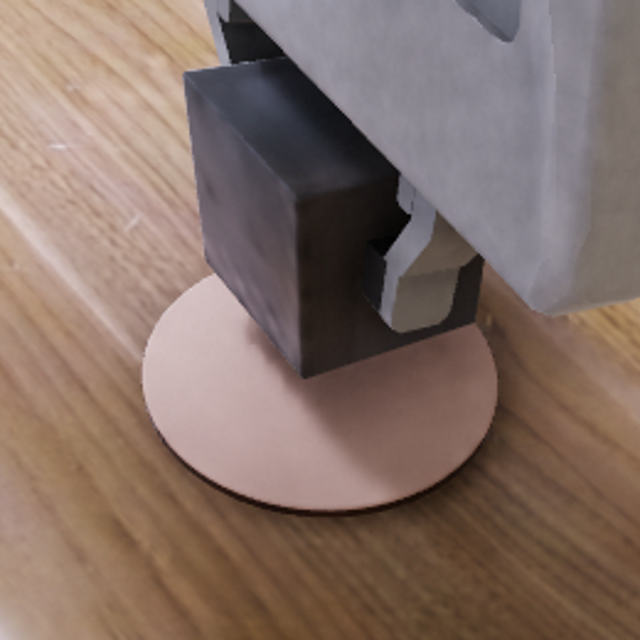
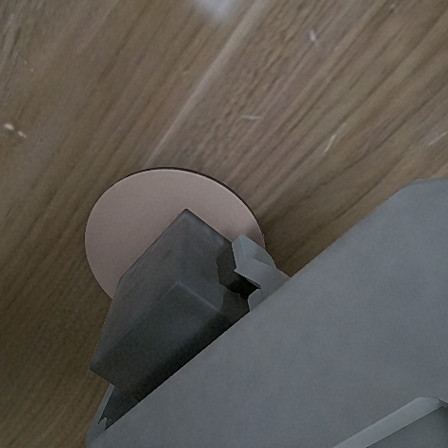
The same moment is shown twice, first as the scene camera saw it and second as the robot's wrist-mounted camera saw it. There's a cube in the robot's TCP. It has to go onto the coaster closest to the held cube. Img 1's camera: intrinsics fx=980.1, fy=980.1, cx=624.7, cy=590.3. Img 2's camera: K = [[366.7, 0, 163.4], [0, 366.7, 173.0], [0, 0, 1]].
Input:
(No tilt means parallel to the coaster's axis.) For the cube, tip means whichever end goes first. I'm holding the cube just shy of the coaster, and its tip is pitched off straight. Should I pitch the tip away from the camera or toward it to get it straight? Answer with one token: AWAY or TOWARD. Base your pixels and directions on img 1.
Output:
AWAY
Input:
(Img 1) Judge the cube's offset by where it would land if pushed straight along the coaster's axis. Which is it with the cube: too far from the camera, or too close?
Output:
Too far from the camera, 13.7 mm.
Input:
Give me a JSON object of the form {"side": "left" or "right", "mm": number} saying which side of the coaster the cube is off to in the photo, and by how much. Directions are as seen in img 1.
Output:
{"side": "right", "mm": 5.2}
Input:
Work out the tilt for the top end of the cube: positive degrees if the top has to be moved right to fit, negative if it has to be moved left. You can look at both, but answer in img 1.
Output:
-2°
